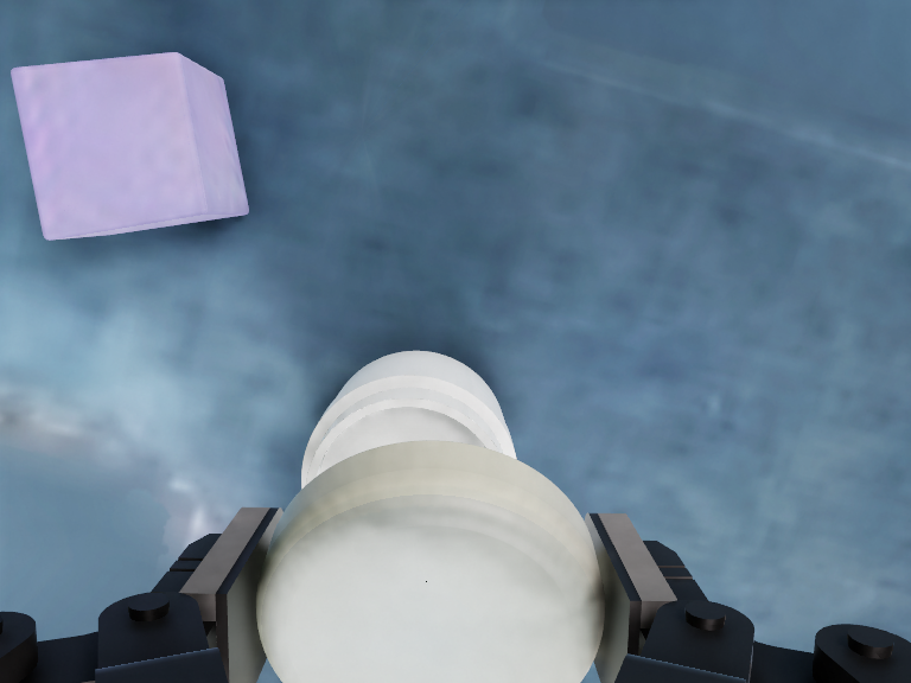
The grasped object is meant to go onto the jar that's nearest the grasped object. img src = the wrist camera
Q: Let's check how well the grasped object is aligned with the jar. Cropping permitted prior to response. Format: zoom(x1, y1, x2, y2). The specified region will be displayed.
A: zoom(120, 173, 630, 683)
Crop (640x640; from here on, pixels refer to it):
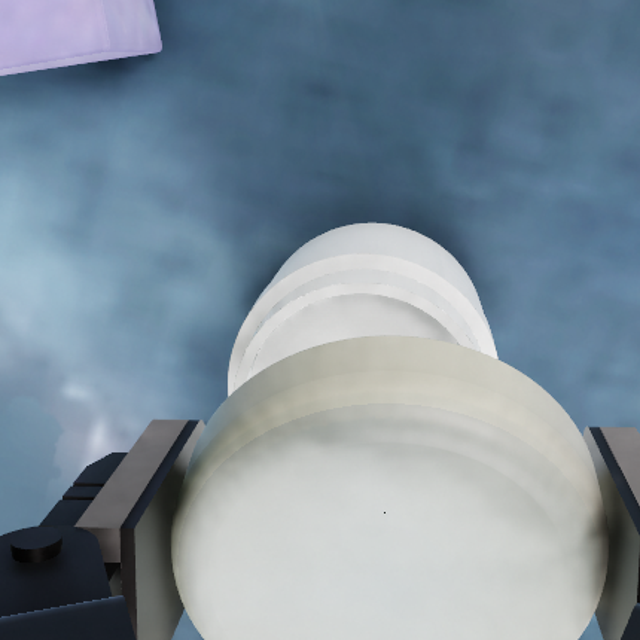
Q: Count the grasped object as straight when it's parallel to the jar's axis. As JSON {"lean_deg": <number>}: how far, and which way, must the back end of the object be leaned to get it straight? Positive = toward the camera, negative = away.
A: {"lean_deg": 16}
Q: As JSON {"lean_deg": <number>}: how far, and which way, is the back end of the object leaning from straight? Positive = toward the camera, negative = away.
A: {"lean_deg": -16}
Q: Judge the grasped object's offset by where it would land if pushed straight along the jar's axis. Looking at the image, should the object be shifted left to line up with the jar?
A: Yes
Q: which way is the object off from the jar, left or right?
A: right
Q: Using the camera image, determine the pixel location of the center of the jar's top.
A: (361, 408)
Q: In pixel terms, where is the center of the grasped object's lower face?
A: (392, 508)
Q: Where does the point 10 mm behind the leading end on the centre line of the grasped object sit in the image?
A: (390, 562)
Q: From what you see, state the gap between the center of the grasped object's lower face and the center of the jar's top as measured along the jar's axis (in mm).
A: 38 mm
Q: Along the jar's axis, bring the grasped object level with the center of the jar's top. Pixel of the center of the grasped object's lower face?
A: (396, 409)
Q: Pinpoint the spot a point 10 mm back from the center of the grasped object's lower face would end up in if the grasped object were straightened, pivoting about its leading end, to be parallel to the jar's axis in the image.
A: (390, 543)
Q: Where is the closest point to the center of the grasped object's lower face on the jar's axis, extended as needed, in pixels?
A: (347, 507)
